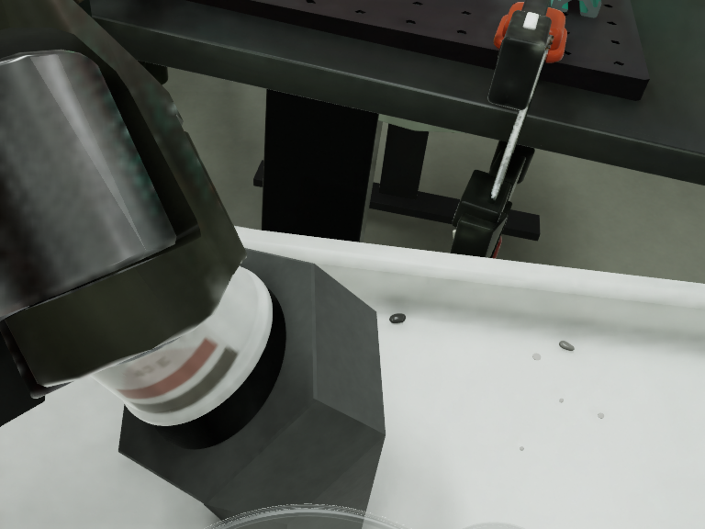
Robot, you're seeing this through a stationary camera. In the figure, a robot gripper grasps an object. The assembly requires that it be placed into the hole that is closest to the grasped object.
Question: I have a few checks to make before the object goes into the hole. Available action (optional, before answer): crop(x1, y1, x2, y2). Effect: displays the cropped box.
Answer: crop(40, 169, 400, 529)
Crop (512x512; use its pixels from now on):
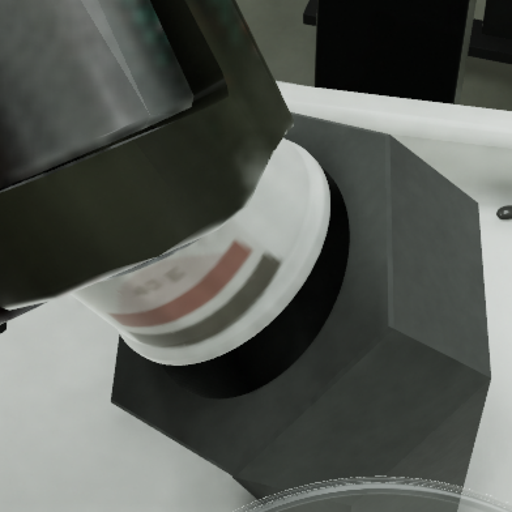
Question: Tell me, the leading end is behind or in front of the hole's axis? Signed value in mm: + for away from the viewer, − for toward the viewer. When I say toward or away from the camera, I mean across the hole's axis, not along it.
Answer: 2.7
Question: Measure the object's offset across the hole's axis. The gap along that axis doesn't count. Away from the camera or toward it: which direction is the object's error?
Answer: Away from the camera.
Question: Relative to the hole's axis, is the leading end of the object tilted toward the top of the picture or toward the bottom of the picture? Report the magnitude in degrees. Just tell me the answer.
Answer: down, 10°
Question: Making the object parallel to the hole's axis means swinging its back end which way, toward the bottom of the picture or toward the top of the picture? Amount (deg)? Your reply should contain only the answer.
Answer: down, 10°
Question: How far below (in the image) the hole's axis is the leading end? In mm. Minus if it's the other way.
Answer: -1.6
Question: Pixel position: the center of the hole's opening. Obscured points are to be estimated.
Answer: [245, 269]
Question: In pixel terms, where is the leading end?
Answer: [225, 249]
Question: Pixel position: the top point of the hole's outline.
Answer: [304, 157]
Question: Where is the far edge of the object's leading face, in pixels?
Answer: [158, 218]
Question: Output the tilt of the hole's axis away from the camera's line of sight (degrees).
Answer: 47°
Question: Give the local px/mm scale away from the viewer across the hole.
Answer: 3.9
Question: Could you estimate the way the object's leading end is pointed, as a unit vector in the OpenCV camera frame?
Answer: [0.45, 0.59, 0.67]
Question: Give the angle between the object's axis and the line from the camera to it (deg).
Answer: 52°
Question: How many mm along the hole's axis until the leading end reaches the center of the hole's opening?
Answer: 3.9 mm
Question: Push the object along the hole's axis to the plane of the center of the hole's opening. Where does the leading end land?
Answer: [240, 257]
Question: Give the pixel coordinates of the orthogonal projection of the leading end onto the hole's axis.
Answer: [230, 262]
